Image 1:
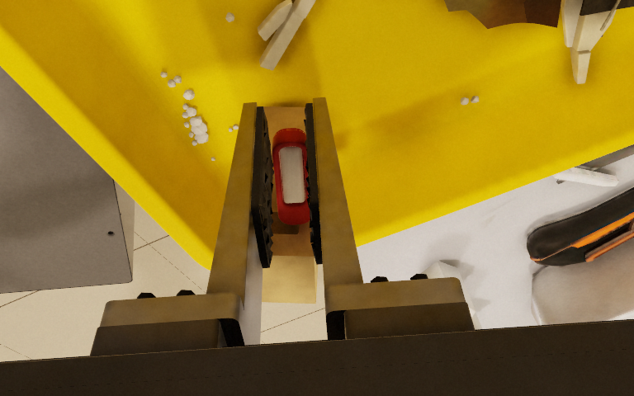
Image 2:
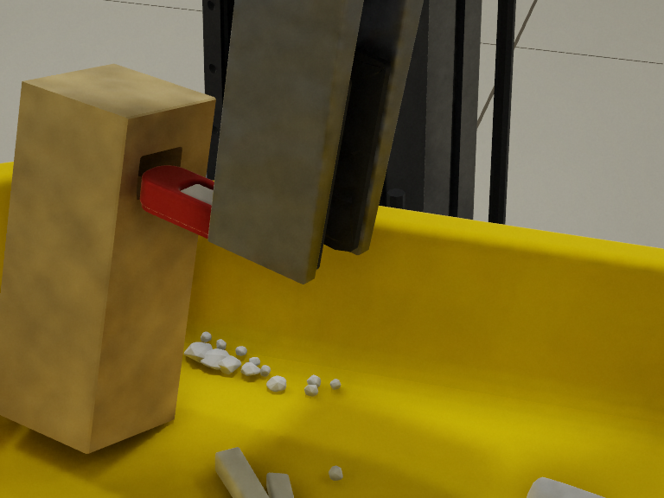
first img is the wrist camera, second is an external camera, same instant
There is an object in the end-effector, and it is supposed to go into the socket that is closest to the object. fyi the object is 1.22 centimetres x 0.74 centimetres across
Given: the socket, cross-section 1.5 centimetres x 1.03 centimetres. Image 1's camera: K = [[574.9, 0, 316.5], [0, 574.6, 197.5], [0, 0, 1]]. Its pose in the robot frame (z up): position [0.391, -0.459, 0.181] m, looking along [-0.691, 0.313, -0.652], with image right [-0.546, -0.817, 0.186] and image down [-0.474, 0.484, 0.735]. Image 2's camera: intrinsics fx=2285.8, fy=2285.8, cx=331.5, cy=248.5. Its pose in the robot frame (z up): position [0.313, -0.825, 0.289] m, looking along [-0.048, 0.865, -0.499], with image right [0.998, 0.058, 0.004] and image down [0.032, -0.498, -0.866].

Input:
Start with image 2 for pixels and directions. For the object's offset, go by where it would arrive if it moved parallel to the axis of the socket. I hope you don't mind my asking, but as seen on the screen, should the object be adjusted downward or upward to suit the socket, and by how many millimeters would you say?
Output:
Upward, 3 mm

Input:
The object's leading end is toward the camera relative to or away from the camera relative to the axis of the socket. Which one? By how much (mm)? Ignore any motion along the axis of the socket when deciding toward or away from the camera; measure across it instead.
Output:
Toward, 6 mm

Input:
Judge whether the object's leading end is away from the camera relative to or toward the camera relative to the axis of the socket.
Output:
Toward

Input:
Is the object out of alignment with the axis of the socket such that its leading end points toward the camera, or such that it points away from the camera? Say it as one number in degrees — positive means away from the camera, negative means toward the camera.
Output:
-2

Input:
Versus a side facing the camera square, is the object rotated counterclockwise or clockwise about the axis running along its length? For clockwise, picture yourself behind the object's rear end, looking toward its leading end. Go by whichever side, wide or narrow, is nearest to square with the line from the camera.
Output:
Counterclockwise

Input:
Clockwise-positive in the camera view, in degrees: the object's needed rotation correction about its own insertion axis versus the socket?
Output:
7°

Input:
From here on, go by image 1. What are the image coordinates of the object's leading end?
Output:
(296, 217)

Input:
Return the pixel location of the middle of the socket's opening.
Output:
(278, 222)

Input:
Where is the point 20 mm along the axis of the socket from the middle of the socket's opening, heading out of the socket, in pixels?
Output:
(274, 185)

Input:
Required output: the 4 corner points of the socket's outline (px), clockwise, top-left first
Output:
(259, 211), (300, 212), (298, 234), (256, 233)

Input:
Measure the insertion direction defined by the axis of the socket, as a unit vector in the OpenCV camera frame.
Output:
[0.02, 0.66, 0.75]

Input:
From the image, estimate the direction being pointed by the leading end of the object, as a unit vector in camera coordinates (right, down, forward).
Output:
[0.03, 0.70, 0.71]

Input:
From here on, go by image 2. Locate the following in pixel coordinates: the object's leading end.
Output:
(148, 182)

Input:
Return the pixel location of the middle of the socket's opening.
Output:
(159, 173)

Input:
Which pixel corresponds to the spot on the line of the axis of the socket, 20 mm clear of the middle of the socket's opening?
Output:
(229, 198)

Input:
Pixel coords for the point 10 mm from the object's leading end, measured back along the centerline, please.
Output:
(184, 198)

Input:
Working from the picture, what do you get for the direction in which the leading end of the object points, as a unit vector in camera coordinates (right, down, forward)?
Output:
[-0.81, -0.35, 0.48]

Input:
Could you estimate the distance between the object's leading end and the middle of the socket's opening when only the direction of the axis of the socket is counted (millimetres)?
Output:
2 mm

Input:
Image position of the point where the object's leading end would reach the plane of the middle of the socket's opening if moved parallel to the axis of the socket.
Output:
(140, 179)

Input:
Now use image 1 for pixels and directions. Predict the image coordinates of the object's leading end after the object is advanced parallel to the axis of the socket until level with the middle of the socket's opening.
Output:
(296, 222)
